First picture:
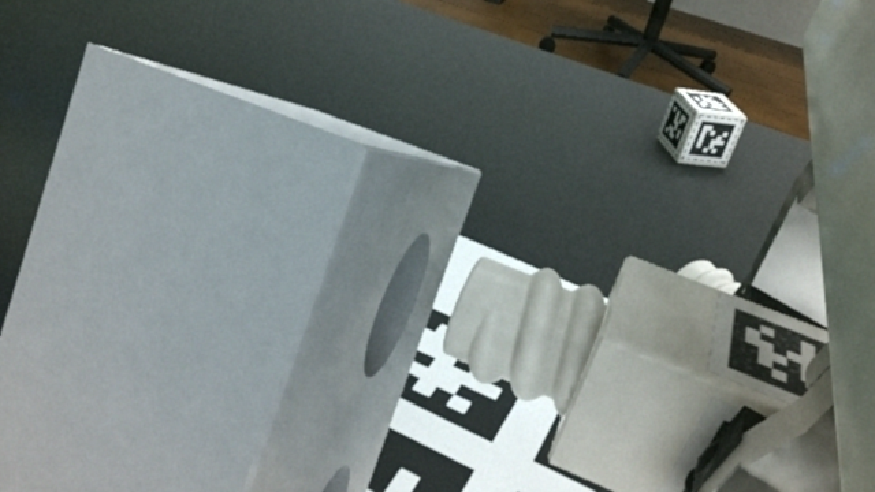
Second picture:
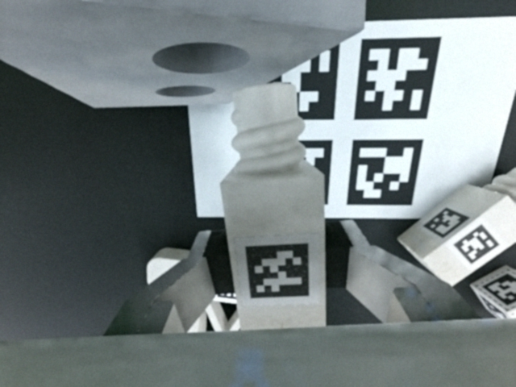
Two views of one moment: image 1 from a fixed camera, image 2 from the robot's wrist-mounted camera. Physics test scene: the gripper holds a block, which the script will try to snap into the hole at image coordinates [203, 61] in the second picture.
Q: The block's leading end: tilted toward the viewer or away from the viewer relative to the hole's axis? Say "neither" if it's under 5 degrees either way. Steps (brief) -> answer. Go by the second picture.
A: Leading end at (264, 89)
50 mm back along its center line: (275, 233)
If it were straight, that would be at (273, 234)
The difference has a component of 1.0 px away from the viewer
At about 1.2 px/mm, that's 1.0 / 1.2 = 0.8 mm
Its rear end leans asin(0.8 / 50) = 1° that way, so its leading end points toward the viewer
Answer: neither
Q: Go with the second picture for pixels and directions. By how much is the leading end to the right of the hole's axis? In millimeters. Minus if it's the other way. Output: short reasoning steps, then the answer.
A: Leading end at (264, 89), hole at (203, 61)
Gap along the axis ≈ 7.7 mm
Pushed straight in, it lands at (262, 62)
Its miss has a component of 58.7 px to the right
Scale that way ≈ 3.4 px/mm
Offset = 58.7 / 3.4 = 17.3 mm
Answer: 17.3
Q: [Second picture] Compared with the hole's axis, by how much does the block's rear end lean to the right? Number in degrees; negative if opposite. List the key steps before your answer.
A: Leading end at (264, 89)
50 mm back along its center line: (275, 233)
If it were straight, that would be at (273, 234)
The difference has a component of 1.7 px to the right
At about 2.66 px/mm, that's 1.7 / 2.66 = 0.6 mm
Its rear end leans asin(0.6 / 50) = 1° that way, so its leading end points to the left
Answer: 1
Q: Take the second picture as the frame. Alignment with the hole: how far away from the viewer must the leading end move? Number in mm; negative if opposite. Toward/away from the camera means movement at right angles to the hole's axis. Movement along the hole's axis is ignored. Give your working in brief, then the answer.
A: The second picture: leading end at (264, 89), hole at (203, 61)
The first picture: leading end at (462, 304), hole at (398, 305)
Let g be the gap along the axis, d the offset away from the second picture's camera, and s the offset to the right in the second picture
s ≈ 17.2 mm
In the second picture it looks 8.1 mm out along the axis: 0.96 g + 0.27 d - 0.03 s = 8.1
In the first picture it looks -4.8 mm across the axis (down is positive): 0.86 d - 0.51 s = -4.8
Solving: g = 7.7 mm, d = 4.6 mm
Answer: -4.6
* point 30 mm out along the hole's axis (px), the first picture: (562, 372)
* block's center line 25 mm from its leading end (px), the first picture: (586, 354)
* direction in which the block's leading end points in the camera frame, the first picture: [-0.91, -0.36, 0.17]
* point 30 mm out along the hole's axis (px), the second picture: (216, 166)
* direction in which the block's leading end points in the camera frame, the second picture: [-0.09, -0.96, -0.27]
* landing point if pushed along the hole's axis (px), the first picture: (425, 289)
